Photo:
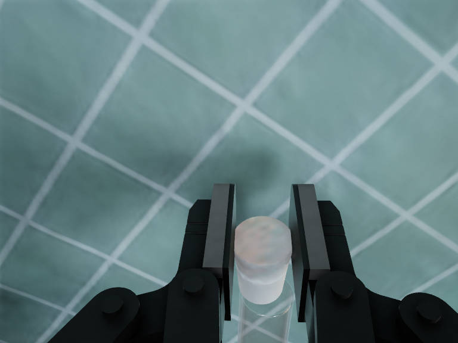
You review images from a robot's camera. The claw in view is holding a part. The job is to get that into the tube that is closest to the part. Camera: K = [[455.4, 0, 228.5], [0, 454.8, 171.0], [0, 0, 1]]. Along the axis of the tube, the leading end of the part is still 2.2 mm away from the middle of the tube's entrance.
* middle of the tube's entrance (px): (266, 293)
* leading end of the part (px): (260, 285)
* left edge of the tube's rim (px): (241, 290)
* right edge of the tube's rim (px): (292, 296)
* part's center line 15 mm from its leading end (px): (261, 262)
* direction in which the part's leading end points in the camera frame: [0.02, 0.70, 0.71]
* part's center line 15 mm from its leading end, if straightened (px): (263, 257)
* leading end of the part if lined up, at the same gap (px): (267, 289)
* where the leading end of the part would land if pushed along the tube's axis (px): (260, 289)

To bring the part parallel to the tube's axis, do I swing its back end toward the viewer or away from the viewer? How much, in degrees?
8 degrees away

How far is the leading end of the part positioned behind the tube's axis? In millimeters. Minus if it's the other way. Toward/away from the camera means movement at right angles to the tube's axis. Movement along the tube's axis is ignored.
+1.6

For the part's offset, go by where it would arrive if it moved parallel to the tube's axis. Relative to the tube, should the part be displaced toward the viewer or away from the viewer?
Toward the viewer

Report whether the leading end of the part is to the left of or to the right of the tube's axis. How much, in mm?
2.4 mm left

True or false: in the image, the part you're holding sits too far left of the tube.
True

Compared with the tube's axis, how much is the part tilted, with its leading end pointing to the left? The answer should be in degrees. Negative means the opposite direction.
-1
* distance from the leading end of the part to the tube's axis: 2.9 mm
